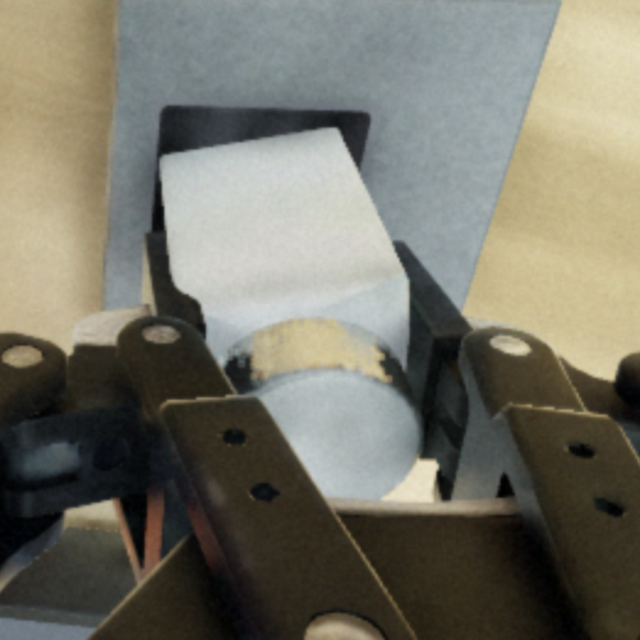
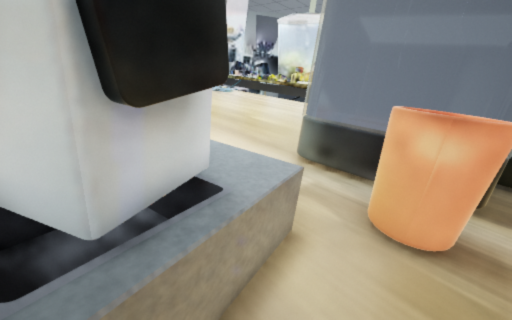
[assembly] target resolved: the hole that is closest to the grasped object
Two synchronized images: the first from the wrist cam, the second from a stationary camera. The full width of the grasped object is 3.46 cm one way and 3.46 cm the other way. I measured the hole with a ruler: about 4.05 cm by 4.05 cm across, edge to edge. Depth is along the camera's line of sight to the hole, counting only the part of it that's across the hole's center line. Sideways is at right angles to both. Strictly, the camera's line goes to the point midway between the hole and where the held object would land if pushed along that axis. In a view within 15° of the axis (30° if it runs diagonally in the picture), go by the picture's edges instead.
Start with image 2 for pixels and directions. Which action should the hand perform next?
Turn the grasped object 12.9° clockwise, as seen from its back end. Then slide it straight in.
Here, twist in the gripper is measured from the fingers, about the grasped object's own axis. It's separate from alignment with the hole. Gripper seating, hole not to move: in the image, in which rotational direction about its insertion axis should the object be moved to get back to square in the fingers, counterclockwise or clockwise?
Clockwise
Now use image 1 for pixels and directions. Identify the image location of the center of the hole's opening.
[253, 198]
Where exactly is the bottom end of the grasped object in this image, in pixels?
[255, 213]
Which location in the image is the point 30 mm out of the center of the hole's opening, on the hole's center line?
[276, 288]
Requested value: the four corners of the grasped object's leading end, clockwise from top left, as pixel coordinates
[158, 153], [337, 123], [346, 269], [183, 293]
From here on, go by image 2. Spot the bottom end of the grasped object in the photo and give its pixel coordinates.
[106, 177]
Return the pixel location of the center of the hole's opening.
[98, 189]
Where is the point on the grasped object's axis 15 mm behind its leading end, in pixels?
[98, 111]
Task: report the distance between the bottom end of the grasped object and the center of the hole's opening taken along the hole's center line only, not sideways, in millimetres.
2
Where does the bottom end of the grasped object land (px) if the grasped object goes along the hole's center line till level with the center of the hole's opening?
[107, 185]
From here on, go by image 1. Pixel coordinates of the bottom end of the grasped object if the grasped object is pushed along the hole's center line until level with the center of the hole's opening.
[254, 207]
